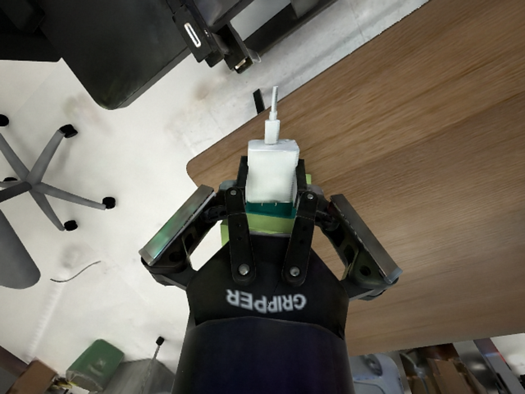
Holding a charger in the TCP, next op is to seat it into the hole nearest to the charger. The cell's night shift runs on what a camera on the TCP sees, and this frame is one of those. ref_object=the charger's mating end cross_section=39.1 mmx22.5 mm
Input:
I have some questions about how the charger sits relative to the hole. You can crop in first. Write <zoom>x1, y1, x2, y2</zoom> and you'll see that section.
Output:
<zoom>180, 50, 370, 240</zoom>
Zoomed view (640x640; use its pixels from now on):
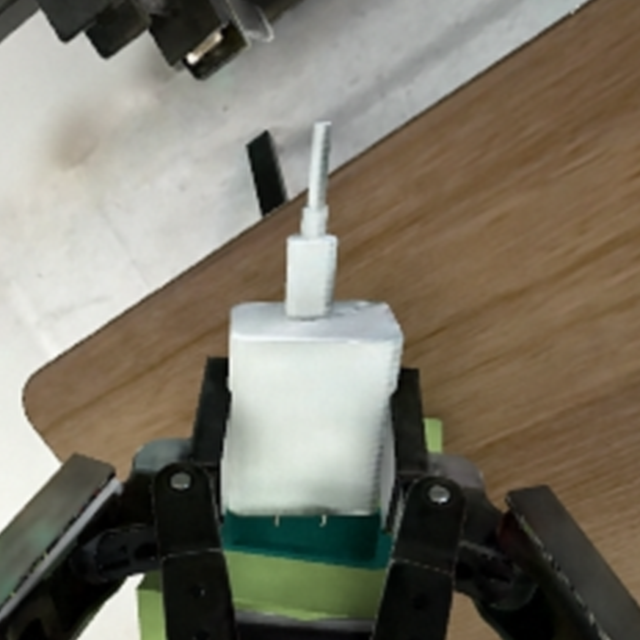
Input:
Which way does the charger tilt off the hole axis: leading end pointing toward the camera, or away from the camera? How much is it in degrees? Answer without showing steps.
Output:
5° away
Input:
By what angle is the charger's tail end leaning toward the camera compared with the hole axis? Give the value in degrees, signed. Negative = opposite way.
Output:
5
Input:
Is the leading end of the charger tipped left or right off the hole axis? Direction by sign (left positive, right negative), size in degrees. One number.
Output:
1
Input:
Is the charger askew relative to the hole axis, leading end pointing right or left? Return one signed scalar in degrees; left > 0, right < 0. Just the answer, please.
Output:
1
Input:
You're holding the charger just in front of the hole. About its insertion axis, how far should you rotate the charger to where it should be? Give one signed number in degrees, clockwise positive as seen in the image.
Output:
+16°
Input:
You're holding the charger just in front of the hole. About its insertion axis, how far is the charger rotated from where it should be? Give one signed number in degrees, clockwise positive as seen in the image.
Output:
-16°
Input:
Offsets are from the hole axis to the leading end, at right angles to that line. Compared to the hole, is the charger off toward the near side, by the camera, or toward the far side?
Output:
Toward the far side, 2 mm.
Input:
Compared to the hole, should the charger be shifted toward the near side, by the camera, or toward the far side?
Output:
Toward the near side, 2 mm.
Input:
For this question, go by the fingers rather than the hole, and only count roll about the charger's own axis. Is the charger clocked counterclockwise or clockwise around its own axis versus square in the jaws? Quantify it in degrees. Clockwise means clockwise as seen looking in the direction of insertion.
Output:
8° counterclockwise
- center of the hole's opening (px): [298, 526]
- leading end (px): [298, 519]
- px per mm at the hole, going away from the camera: 1.9
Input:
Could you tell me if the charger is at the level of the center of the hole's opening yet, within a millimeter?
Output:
yes
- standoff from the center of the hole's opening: 1 mm
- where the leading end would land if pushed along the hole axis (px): [298, 522]
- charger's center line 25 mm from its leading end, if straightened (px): [302, 434]
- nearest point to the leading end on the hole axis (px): [298, 524]
